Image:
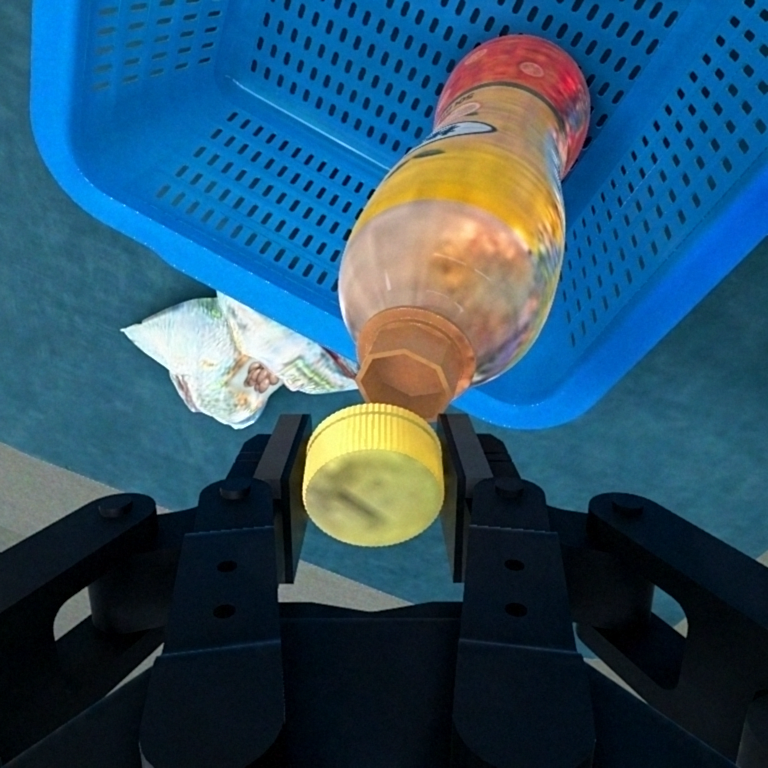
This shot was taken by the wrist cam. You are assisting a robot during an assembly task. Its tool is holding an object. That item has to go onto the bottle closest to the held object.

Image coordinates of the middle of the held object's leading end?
[374, 456]
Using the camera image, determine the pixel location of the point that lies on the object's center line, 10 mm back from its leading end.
[374, 488]
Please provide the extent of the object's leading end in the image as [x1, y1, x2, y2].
[306, 403, 441, 504]
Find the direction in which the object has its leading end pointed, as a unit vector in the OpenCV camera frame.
[-0.01, -0.58, 0.82]
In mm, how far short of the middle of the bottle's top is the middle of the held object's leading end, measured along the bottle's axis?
22.3 mm
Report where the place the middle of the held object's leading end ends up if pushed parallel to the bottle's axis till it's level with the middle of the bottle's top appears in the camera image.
[398, 393]
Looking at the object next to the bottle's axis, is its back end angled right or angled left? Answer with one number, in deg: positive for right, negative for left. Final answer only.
13.8
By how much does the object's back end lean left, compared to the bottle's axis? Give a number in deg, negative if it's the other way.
-13.8
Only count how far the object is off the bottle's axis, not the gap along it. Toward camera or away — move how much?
1.9 mm toward the camera.
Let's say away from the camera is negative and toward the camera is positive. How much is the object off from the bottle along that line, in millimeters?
-1.9 mm
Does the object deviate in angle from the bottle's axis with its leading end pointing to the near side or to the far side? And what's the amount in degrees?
9.3 degrees to the far side
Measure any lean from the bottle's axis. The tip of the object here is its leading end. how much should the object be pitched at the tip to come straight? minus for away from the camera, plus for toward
+9.3°
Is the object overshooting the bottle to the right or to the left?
left
